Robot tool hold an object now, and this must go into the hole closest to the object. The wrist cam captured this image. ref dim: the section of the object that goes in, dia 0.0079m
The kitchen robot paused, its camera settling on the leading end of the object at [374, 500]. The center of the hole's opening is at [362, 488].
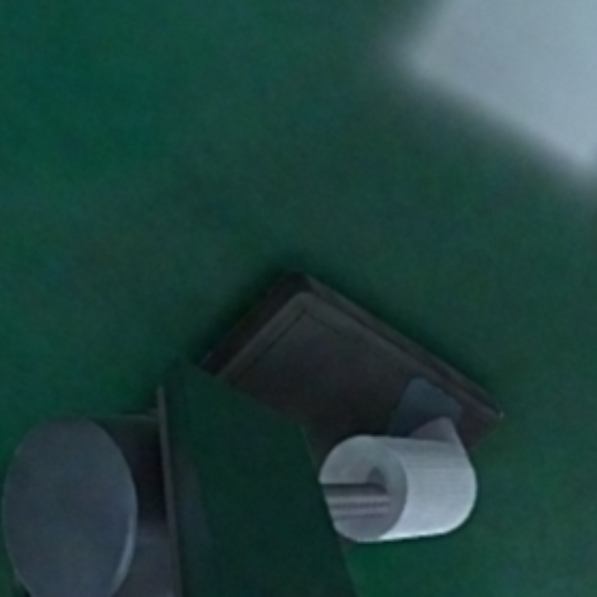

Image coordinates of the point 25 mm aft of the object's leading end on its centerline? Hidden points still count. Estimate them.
[313, 503]

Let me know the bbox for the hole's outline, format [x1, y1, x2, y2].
[337, 458, 388, 518]

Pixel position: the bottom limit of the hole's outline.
[363, 518]

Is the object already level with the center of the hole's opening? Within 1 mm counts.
Yes

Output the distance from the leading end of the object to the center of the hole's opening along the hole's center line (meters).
0.000

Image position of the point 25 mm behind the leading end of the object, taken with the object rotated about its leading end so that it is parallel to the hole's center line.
[312, 503]

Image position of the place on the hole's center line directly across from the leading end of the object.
[361, 488]

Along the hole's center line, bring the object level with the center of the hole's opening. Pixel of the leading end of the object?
[374, 500]

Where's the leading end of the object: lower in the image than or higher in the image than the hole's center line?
Lower

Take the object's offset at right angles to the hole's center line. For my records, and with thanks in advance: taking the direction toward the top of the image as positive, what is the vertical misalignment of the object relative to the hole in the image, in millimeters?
-3 mm

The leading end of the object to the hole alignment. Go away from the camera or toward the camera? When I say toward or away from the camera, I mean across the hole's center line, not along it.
Away

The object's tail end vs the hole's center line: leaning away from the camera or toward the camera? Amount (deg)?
1 deg toward

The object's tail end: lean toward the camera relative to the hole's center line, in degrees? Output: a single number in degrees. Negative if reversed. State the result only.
+1

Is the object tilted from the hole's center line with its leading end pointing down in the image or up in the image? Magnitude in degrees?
0 deg
